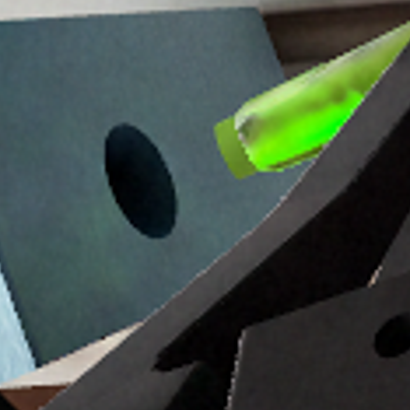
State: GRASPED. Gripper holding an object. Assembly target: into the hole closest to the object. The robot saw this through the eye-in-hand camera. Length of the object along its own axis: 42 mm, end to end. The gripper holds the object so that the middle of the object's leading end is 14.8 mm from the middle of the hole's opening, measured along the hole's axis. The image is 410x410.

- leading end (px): (227, 151)
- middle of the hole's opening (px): (141, 181)
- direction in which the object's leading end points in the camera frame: [-0.92, 0.39, 0.09]
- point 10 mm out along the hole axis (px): (212, 152)
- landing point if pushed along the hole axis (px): (119, 196)

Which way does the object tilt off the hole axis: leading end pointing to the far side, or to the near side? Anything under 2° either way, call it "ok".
near side

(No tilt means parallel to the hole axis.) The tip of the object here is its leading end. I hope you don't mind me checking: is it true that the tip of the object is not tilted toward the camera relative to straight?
No

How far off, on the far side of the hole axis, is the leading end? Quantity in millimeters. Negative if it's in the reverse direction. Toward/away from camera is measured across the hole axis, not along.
-6.3

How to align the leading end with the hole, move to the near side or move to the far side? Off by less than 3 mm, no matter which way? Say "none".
far side
